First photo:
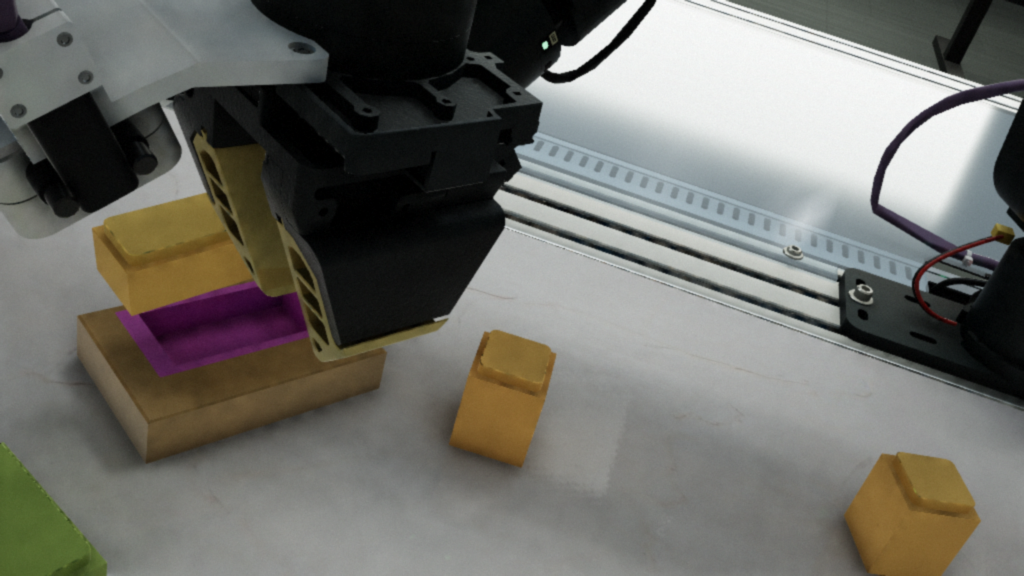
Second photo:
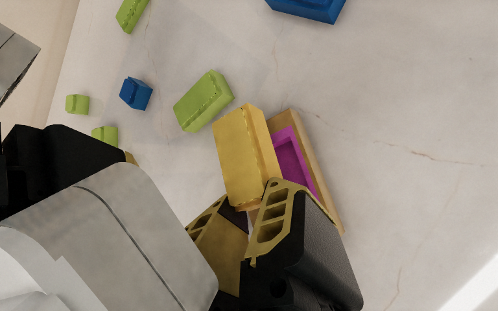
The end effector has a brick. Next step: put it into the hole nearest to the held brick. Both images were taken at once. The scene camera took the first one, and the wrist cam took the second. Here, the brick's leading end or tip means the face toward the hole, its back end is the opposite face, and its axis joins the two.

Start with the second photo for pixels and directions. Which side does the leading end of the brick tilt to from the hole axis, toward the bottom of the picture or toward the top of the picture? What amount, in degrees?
down, 6 degrees
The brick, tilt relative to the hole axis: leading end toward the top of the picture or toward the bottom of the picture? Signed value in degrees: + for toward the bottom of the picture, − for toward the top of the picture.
6
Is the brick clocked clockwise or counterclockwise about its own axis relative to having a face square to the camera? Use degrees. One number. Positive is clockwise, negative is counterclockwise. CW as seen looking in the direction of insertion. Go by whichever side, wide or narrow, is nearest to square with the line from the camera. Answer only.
-32
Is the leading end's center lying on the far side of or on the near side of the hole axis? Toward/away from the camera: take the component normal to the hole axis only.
far side
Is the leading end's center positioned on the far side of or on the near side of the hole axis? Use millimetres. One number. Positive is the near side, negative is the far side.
-6.6
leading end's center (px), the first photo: [196, 268]
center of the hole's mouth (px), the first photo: [234, 319]
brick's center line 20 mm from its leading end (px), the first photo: [193, 225]
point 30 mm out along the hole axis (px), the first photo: [240, 260]
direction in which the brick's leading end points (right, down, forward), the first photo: [-0.14, 0.79, 0.60]
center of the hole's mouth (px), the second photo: [285, 183]
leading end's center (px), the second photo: [255, 160]
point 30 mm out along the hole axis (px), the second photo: [267, 186]
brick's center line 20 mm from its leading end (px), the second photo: [239, 156]
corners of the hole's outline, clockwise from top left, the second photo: [254, 152], [289, 136], [320, 219], [280, 230]
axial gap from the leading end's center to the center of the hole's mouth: 32.0 mm
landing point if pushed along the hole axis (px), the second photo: [275, 160]
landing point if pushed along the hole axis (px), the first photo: [190, 332]
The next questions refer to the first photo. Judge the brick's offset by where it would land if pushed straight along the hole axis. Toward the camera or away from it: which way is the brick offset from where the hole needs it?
Toward
